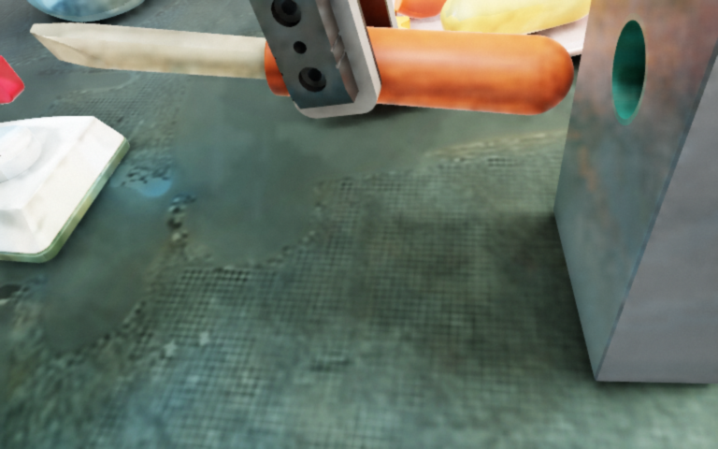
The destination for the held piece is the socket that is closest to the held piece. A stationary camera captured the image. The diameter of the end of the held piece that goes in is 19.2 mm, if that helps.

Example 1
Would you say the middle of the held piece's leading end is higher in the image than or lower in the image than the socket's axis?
lower

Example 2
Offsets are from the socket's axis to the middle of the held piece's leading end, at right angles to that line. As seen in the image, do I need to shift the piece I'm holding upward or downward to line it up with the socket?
upward

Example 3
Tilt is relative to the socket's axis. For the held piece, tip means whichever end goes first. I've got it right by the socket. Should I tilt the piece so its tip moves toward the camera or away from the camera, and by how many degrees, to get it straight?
Tip away from the camera, 5°

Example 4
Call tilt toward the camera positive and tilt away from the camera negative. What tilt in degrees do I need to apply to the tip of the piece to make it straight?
-5°

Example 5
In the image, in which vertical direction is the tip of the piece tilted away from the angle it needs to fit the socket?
Down

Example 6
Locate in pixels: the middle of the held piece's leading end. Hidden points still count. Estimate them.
x=573, y=78

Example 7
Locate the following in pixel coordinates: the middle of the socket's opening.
x=627, y=70

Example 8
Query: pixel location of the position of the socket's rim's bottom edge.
x=624, y=119

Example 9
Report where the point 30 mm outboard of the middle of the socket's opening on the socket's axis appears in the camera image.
x=497, y=78

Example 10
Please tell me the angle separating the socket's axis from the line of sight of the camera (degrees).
72

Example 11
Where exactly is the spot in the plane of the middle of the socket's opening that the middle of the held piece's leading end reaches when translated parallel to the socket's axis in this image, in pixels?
x=625, y=75

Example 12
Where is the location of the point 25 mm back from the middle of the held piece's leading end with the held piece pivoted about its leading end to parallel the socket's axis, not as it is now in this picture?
x=468, y=85
